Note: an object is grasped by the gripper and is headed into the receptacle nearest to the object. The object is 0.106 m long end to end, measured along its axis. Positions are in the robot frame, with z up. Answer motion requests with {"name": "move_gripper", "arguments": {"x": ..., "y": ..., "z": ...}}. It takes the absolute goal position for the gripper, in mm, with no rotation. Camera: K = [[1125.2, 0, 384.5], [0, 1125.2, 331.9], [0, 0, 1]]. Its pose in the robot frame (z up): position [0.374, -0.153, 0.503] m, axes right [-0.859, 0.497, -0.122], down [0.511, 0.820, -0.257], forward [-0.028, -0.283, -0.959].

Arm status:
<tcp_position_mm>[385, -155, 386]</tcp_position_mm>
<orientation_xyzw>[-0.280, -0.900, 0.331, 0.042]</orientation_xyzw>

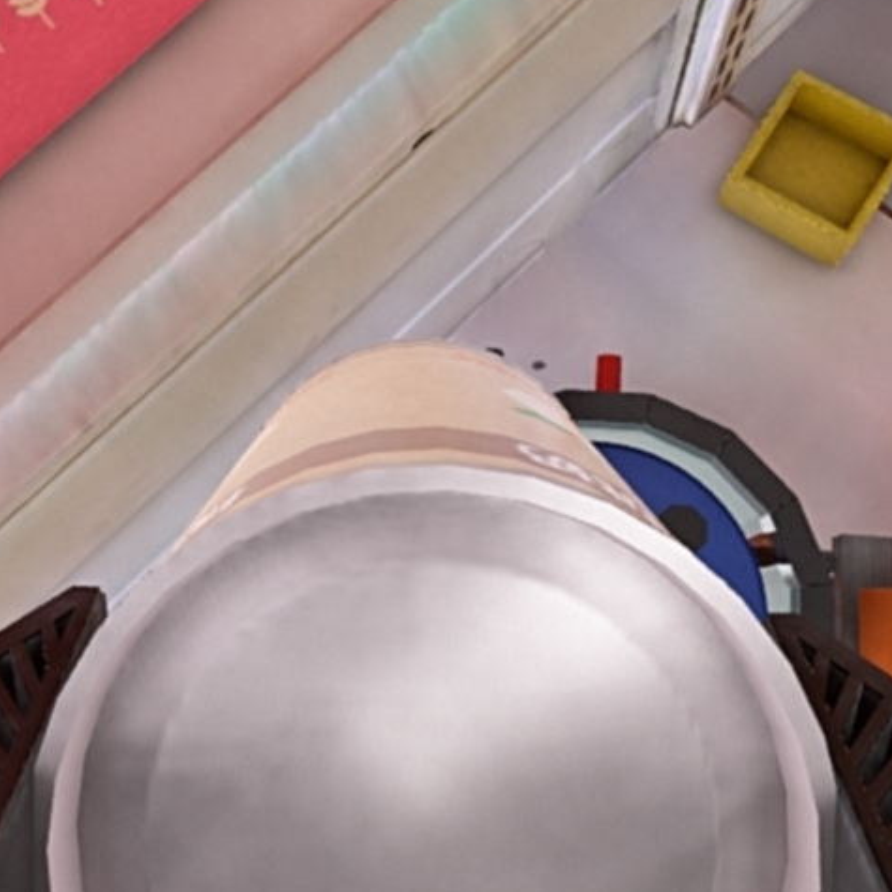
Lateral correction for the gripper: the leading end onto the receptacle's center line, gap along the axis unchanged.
{"name": "move_gripper", "arguments": {"x": 366, "y": -127, "z": 386}}
